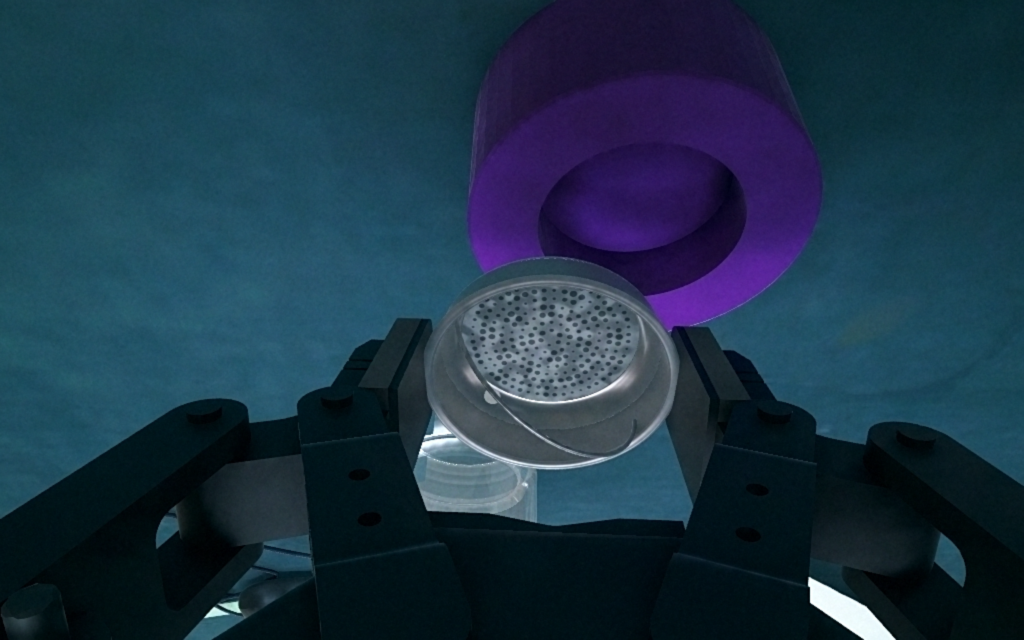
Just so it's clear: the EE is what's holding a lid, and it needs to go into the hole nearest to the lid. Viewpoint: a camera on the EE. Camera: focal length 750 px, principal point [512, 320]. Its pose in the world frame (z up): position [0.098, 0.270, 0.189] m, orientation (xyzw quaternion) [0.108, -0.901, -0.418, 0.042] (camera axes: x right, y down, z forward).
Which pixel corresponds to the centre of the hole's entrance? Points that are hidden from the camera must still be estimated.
[640, 227]

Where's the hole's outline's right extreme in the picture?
[746, 217]

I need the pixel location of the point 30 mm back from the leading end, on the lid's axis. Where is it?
[549, 438]

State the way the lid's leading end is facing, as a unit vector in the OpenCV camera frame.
[0.04, -0.61, 0.79]

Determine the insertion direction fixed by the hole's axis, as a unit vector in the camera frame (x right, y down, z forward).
[0.01, -0.76, 0.65]

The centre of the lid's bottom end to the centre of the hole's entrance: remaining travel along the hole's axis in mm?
42.9 mm

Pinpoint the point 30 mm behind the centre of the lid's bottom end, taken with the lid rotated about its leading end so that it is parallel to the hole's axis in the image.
[553, 459]

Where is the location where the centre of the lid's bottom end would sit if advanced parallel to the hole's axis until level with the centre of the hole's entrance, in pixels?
[546, 204]

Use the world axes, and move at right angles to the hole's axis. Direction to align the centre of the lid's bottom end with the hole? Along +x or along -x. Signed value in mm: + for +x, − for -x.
-25.7

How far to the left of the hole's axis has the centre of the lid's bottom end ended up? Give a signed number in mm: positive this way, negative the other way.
23.3

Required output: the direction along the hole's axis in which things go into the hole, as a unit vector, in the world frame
[0.00, 0.00, -1.00]

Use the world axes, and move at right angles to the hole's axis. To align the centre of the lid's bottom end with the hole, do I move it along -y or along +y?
+y

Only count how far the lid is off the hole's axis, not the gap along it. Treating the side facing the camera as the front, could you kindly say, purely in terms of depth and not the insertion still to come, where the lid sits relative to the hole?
In front of it

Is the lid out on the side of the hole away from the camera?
No

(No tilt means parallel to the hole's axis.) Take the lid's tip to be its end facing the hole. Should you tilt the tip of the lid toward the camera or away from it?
toward

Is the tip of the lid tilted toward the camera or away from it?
away

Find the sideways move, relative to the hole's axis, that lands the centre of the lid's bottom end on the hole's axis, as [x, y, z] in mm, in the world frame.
[-25.7, 1.6, 0.0]
